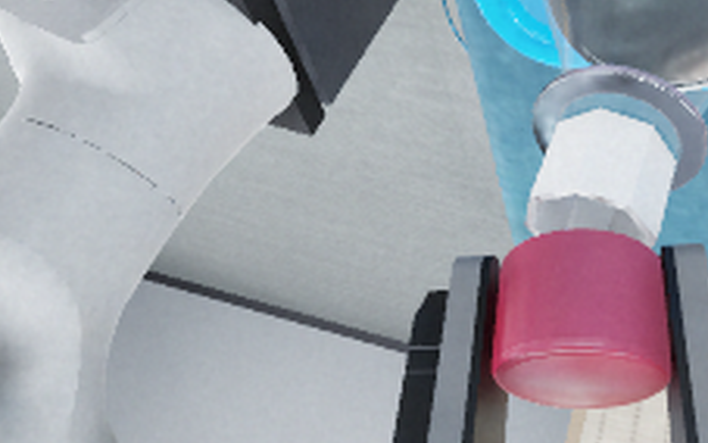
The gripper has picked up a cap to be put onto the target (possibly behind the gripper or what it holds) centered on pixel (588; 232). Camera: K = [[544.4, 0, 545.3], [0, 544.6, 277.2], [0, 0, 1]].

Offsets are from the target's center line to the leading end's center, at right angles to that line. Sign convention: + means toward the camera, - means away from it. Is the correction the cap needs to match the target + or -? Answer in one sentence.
The correction is +.
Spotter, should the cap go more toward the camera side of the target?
Yes
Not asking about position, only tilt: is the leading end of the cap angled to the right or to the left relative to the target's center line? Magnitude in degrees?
left, 14 deg
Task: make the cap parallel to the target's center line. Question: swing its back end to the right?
no
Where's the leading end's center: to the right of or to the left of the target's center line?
right
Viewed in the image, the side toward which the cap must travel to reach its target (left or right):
Left
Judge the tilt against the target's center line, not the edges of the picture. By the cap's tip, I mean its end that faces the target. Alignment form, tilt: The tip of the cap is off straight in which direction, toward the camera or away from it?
The tip is off straight by 5° away from the camera.
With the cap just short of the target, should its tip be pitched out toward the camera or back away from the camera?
Out toward the camera
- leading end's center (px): (581, 275)
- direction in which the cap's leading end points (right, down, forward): [0.04, -0.86, 0.51]
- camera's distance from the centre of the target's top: 9.6 cm
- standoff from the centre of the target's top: 5.1 mm
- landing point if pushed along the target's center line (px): (588, 252)
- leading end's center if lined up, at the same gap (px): (580, 256)
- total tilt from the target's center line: 15 deg
